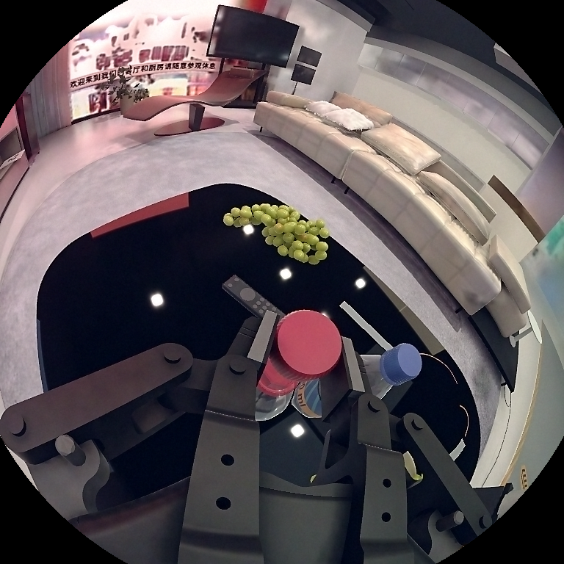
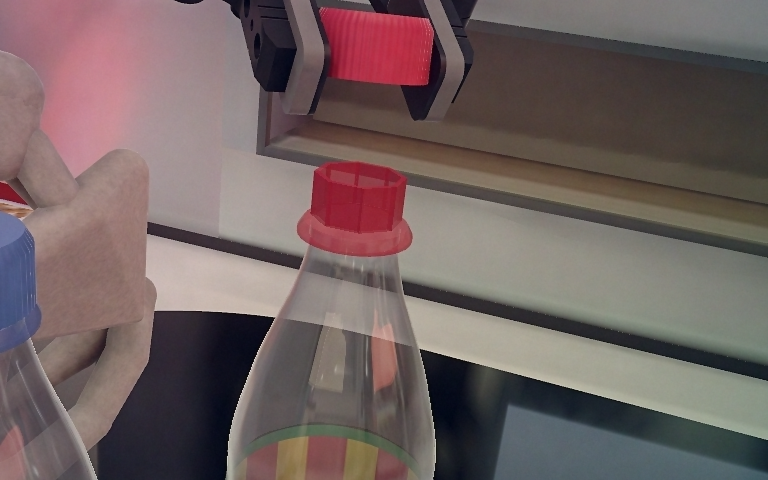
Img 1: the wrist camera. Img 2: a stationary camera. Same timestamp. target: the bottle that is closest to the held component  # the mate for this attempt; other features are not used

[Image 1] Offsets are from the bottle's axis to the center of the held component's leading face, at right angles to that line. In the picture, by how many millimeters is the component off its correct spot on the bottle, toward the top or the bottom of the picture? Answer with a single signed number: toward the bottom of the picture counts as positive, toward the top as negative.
-1 mm
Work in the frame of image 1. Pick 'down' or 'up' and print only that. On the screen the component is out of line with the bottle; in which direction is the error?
up
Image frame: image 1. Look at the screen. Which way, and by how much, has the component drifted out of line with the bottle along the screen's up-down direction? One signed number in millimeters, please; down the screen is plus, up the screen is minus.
-1 mm
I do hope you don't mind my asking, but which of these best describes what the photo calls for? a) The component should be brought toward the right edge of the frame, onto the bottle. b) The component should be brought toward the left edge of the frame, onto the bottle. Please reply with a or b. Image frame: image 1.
b
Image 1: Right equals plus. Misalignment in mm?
1 mm
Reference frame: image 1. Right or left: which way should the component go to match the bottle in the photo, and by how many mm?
Left, 1 mm
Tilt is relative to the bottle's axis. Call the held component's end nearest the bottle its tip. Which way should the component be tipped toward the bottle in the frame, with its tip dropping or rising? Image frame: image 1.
dropping
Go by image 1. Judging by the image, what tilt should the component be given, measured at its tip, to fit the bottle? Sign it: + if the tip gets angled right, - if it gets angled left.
-3°
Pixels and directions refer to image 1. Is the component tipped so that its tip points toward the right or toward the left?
Its tip points toward the right.
